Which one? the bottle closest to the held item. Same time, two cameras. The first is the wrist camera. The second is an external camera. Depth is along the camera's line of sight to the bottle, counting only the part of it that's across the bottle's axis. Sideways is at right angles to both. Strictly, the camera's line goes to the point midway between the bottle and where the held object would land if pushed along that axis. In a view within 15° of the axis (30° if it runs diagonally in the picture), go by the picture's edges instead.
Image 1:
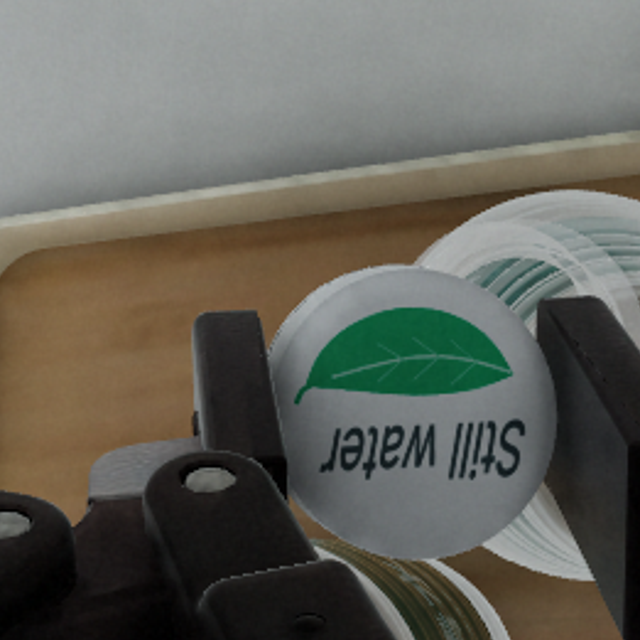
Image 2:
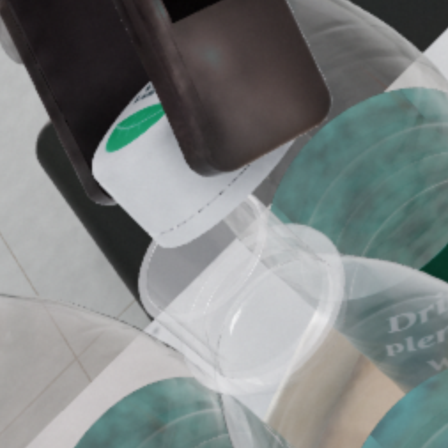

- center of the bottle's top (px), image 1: [493, 323]
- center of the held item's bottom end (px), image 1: [396, 405]
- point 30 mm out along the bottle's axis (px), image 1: [440, 287]
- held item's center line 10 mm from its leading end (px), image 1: [408, 410]
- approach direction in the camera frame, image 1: [0.36, 0.25, 0.90]
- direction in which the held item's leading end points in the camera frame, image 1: [0.00, 0.12, 0.99]
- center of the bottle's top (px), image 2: [200, 253]
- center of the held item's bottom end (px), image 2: [234, 168]
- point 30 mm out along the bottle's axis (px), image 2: [83, 149]
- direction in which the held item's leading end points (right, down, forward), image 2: [0.70, 0.68, 0.22]
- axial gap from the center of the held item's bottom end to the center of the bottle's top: 11.0 mm
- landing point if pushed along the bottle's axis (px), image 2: [273, 207]
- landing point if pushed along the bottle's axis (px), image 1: [417, 413]
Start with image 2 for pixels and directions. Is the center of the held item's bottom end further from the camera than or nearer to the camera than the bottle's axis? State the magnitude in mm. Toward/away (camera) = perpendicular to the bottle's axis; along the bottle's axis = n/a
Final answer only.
5.5 mm nearer
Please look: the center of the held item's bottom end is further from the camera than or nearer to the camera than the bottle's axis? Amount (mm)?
5.5 mm nearer
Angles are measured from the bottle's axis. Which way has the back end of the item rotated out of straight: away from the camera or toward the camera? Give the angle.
Away from the camera, 23°
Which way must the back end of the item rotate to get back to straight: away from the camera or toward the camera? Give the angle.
Toward the camera, 23°
